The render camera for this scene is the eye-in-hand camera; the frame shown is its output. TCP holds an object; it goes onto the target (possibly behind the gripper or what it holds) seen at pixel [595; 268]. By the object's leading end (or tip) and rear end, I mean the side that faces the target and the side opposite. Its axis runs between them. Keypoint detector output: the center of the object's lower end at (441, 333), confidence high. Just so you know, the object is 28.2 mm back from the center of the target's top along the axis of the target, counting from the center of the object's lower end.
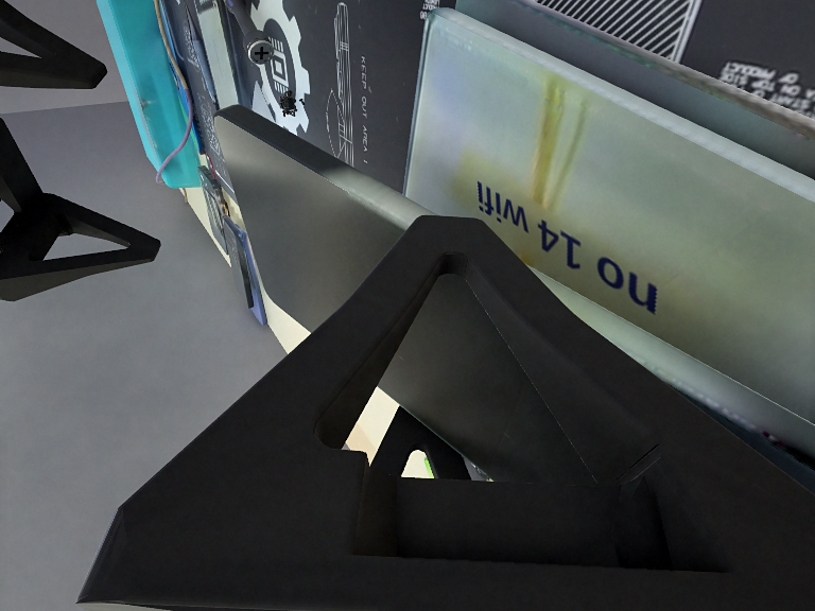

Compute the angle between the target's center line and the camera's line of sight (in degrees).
40°

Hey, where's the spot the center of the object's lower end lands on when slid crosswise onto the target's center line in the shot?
(515, 305)

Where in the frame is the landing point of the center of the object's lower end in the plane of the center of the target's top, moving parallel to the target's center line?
(511, 301)

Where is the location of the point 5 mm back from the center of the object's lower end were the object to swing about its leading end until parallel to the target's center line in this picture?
(427, 339)

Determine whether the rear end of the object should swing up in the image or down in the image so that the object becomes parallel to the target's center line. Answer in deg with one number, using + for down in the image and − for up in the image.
-16

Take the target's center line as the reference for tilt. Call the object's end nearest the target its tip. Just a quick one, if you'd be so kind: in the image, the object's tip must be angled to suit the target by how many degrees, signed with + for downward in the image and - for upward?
+16°

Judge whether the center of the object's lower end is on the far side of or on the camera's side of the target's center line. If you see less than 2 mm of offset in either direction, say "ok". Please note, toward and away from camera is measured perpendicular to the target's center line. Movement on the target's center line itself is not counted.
Far side

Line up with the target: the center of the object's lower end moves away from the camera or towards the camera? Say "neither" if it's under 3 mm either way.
Towards

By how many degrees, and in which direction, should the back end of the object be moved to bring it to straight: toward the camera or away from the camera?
4°, away from the camera

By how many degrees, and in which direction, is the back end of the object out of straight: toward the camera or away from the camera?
4°, toward the camera

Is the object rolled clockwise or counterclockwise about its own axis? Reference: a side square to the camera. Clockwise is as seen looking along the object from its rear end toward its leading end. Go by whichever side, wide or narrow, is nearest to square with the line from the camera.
Counterclockwise

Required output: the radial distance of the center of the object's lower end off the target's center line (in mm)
34 mm
